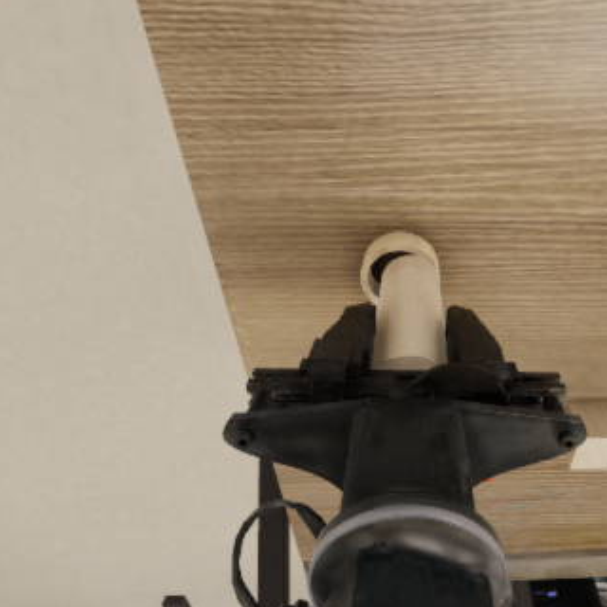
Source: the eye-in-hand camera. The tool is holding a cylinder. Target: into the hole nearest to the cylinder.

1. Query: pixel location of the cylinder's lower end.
(410, 281)
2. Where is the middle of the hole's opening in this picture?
(400, 279)
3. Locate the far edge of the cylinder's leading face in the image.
(409, 307)
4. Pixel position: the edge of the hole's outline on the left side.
(367, 278)
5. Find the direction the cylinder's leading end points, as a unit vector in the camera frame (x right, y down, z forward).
[-0.04, -0.47, 0.88]
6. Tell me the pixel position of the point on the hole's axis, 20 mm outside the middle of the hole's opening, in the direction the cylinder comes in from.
(398, 300)
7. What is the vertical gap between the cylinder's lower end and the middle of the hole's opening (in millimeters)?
4.9
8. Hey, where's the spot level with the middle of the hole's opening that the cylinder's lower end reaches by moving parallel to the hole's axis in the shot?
(410, 276)
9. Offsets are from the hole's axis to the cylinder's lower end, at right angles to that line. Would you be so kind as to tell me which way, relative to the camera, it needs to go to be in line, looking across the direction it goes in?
Away from the camera
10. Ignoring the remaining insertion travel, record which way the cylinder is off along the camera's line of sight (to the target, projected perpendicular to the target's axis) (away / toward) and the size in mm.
Toward, 2.0 mm
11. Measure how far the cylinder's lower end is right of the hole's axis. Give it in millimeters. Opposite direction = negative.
5.3
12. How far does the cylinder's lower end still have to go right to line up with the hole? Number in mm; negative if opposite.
-5.3
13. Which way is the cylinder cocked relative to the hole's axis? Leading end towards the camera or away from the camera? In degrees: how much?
5 deg away
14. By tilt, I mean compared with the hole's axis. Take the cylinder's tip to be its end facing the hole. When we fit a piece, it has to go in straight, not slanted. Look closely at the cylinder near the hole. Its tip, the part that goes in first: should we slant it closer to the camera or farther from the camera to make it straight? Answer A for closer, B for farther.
A
